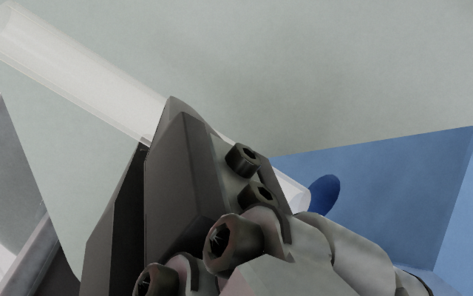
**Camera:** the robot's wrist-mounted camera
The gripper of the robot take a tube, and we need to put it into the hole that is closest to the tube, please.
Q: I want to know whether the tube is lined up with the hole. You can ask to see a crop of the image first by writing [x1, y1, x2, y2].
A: [250, 136, 410, 296]
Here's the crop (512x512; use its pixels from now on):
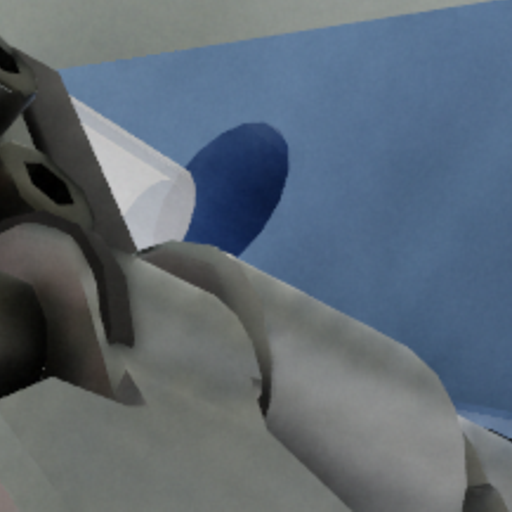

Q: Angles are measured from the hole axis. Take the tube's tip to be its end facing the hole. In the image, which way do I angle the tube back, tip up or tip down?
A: Tip down

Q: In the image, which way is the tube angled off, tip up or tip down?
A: Tip up

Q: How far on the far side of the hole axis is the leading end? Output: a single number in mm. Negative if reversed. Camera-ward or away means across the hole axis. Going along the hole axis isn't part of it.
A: -4.4

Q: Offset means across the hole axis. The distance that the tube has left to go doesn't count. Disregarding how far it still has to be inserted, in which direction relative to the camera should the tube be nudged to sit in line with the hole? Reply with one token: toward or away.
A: away

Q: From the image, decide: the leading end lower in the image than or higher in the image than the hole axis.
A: lower

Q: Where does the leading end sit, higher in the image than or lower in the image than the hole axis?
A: lower

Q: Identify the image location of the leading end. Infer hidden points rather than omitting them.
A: (146, 228)

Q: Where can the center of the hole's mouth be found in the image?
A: (218, 199)

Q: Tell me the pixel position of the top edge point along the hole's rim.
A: (272, 124)

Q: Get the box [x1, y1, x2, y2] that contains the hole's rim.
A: [153, 122, 288, 280]

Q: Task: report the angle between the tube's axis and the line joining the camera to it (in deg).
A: 61°

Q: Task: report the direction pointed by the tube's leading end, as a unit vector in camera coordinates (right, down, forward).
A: [0.81, 0.51, 0.30]

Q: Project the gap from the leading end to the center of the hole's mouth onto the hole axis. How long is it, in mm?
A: 7.0 mm

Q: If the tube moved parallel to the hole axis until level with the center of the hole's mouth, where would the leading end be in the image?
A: (200, 267)
